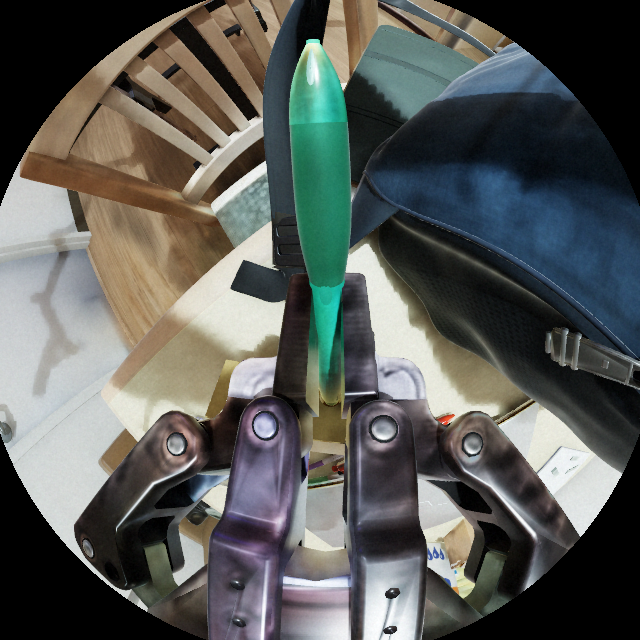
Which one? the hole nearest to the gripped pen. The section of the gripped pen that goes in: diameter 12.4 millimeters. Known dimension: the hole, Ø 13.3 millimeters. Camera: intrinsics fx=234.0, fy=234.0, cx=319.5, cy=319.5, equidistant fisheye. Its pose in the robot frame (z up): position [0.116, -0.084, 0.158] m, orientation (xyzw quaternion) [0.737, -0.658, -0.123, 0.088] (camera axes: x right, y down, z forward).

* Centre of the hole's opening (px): (331, 396)
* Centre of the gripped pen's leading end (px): (331, 399)
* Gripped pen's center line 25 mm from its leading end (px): (330, 380)
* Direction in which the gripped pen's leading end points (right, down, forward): [0.05, 0.66, 0.75]
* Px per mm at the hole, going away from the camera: 1.5
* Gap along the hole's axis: 4 mm
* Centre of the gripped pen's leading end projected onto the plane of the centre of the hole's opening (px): (331, 402)
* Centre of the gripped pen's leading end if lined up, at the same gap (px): (330, 393)
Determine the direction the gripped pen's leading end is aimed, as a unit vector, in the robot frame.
[-0.84, -0.11, -0.53]
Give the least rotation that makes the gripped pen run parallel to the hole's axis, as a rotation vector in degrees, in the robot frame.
[0, 0, 0]
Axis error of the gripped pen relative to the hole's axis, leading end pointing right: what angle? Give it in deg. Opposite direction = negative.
0
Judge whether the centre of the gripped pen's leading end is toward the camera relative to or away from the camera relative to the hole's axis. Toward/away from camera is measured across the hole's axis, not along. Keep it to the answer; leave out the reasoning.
Toward
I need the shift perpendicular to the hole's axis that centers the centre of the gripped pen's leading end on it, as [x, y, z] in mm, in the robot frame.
[1.9, 0.6, -3.1]
